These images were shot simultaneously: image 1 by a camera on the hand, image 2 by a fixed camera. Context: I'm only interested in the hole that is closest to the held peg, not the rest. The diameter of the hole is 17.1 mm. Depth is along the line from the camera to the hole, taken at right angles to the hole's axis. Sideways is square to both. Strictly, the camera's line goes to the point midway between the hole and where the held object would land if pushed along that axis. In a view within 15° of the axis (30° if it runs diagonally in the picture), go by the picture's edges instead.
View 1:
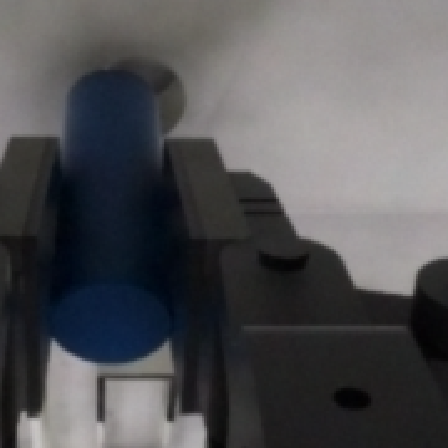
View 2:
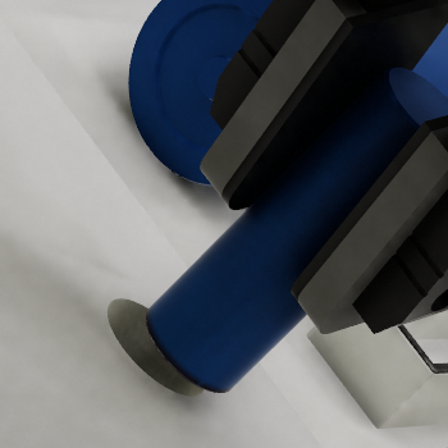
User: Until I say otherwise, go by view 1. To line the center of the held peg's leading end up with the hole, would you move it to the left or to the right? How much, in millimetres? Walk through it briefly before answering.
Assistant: Leading end at (111, 107), hole at (135, 102)
Gap along the axis ≈ 4.1 mm
Pushed straight in, it lands at (111, 94)
Its miss has a component of 24.1 px to the left
Scale that way ≈ 5.87 px/mm
Offset = 24.1 / 5.87 = 4.1 mm
=> 4.1 mm right
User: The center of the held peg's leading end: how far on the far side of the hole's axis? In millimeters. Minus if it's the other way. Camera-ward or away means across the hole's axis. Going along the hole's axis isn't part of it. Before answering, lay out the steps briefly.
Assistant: View 1: leading end at (111, 107), hole at (135, 102)
View 2: leading end at (187, 350), hole at (156, 346)
Let g be the gap along the axis, d the offset away from view 1's camera, and s the offset to the right in view 1
s ≈ -4.1 mm
In view 1 it looks 0.6 mm out along the axis: 0.55 g + 0.83 d + 0.02 s = 0.6
In view 2 it looks 2.5 mm out along the axis: 0.92 g + 0.38 d + 0.12 s = 2.5
Solving: g = 4.0 mm, d = -1.8 mm
=> -1.8
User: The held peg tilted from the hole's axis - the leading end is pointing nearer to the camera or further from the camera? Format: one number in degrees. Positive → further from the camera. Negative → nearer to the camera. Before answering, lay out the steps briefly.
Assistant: Leading end at (111, 107)
30 mm back along its center line: (111, 225)
If it were straight, that would be at (113, 228)
The difference has a component of 3.3 px nearer to the camera
At about 5.39 px/mm, that's 3.3 / 5.39 = 0.6 mm
Its rear end leans asin(0.6 / 30) = 1° that way, so its leading end points further from the camera
=> 1
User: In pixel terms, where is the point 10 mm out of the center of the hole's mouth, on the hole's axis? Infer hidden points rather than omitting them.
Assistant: (137, 136)
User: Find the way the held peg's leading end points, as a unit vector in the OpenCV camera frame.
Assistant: [0.03, -0.58, 0.82]
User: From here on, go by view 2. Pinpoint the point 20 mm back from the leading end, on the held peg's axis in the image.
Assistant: (284, 254)
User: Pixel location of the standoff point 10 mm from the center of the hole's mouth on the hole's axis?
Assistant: (204, 298)
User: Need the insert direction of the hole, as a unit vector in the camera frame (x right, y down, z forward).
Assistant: [-0.64, 0.65, 0.41]
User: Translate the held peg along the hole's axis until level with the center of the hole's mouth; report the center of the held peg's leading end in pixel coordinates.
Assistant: (168, 370)
